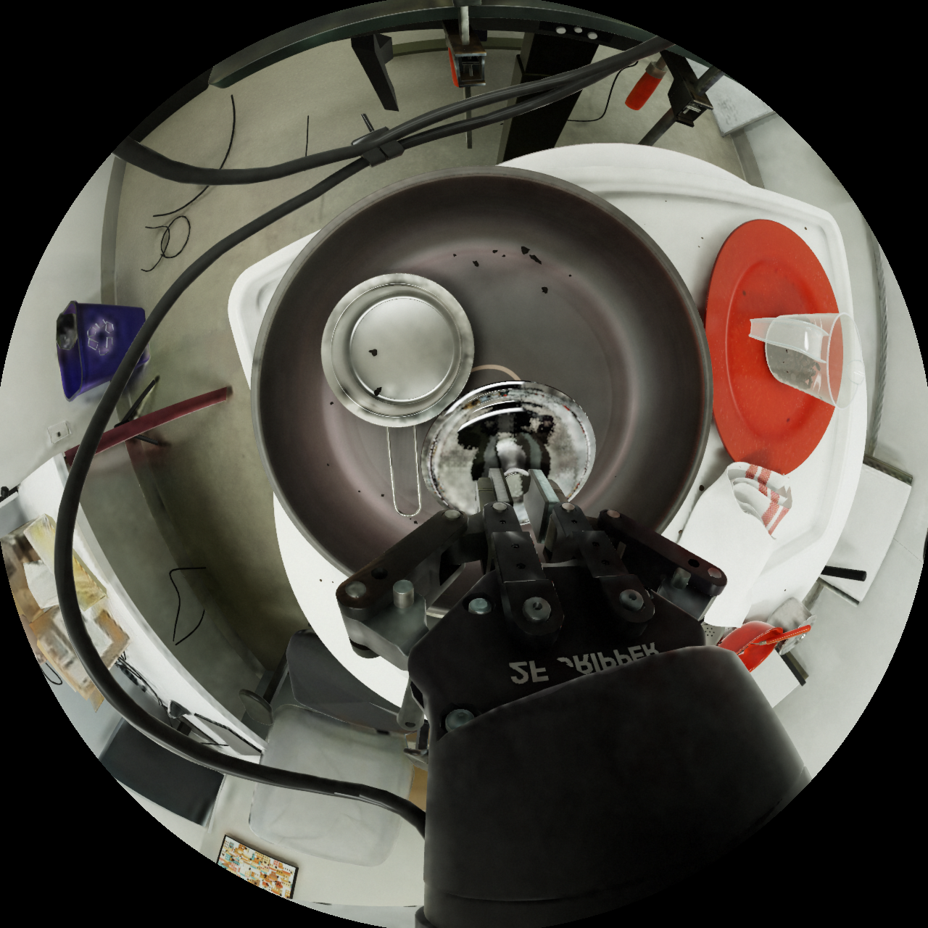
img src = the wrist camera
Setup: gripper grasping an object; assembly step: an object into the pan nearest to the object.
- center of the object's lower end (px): [510, 464]
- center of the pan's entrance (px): [490, 427]
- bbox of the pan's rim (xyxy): [257, 173, 707, 612]
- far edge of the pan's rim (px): [537, 607]
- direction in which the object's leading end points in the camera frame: [-0.03, -0.58, 0.81]
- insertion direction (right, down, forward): [0.02, -0.37, 0.93]
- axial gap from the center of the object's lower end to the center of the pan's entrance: 13.7 mm
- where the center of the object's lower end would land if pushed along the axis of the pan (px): [508, 455]
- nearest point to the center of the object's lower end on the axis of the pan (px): [491, 434]
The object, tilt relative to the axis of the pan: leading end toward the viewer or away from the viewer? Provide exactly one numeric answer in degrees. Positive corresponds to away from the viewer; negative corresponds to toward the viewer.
-14
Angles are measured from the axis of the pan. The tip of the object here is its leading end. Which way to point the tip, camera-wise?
Away from the camera.
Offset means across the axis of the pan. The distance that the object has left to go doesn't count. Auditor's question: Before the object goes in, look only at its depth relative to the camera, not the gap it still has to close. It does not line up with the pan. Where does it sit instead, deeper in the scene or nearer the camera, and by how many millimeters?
Deeper in the scene, 19.0 mm
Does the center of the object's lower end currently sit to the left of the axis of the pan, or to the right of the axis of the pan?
right
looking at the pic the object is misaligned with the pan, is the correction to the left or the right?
to the left
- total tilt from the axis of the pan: 14°
